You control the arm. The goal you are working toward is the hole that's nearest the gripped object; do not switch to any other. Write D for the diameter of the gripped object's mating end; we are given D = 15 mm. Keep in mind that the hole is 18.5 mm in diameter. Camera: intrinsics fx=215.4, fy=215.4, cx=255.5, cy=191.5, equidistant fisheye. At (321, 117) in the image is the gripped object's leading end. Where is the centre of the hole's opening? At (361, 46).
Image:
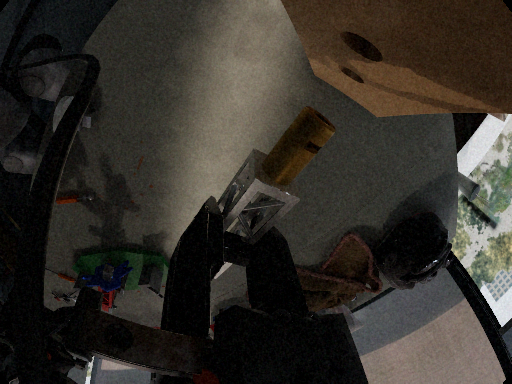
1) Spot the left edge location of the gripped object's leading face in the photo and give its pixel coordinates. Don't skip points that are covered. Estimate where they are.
(305, 104)

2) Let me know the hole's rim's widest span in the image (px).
50 px

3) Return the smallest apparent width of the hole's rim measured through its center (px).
16 px

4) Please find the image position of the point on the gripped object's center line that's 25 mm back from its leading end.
(283, 163)

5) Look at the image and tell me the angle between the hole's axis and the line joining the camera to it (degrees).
68.8°

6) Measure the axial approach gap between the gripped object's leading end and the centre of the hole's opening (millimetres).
32.9 mm

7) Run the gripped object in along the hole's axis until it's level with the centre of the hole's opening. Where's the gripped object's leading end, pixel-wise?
(365, 47)

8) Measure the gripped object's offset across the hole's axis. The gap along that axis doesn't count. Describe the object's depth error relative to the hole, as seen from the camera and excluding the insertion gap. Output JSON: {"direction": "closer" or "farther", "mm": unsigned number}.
{"direction": "closer", "mm": 1.8}

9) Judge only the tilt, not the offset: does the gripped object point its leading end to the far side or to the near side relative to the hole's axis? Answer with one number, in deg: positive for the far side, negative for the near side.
-8.4

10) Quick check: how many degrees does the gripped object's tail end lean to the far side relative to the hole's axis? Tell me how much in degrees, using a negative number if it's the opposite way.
+8.4

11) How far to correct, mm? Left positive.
1.6 mm

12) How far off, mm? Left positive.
-1.6 mm

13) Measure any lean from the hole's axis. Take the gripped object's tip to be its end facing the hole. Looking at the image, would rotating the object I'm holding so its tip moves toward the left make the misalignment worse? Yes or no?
No

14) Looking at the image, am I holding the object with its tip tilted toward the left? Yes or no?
No

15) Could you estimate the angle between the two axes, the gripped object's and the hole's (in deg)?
10.3°
